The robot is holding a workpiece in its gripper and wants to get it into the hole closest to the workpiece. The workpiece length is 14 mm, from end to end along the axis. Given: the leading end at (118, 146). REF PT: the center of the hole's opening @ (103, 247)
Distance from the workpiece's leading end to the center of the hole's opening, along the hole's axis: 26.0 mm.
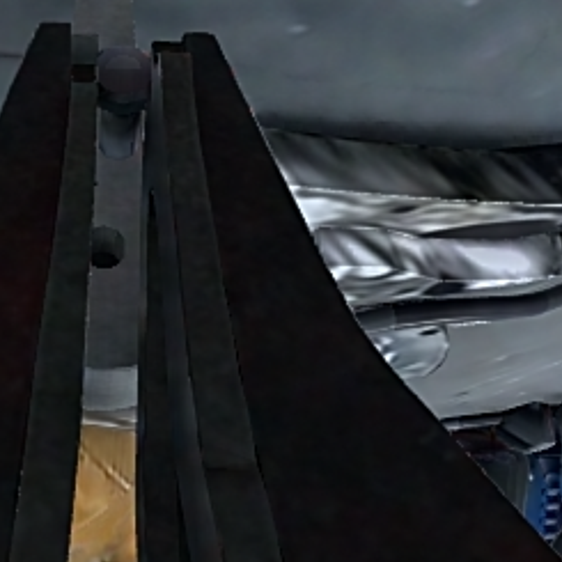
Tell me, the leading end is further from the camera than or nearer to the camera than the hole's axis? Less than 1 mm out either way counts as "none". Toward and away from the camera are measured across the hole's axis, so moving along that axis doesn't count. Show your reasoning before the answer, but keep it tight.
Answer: Leading end at (118, 146), hole at (103, 247)
Gap along the axis ≈ 26.0 mm
Pushed straight in, it lands at (109, 246)
Its miss has a component of 1.3 px further from the camera
Scale that way ≈ 7.29 px/mm
Offset = 1.3 / 7.29 = 0.2 mm
Final answer: none
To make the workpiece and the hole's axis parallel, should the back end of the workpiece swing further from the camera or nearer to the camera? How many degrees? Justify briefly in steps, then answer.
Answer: If it were straight, the workpiece would be seen about 29° from end-on
It's seen about 33° from end-on
Its back end leans 33 - 29 = 4° further from the camera, so its leading end points nearer to the camera
Final answer: nearer, 4 deg
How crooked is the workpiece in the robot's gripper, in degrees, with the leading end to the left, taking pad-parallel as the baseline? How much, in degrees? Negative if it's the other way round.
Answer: -1
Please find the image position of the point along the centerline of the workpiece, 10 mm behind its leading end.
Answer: (121, 88)
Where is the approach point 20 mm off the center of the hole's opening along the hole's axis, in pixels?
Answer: (108, 174)
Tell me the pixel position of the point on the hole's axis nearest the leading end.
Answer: (110, 147)
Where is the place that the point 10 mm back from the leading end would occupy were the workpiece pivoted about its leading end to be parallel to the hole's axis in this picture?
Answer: (122, 93)
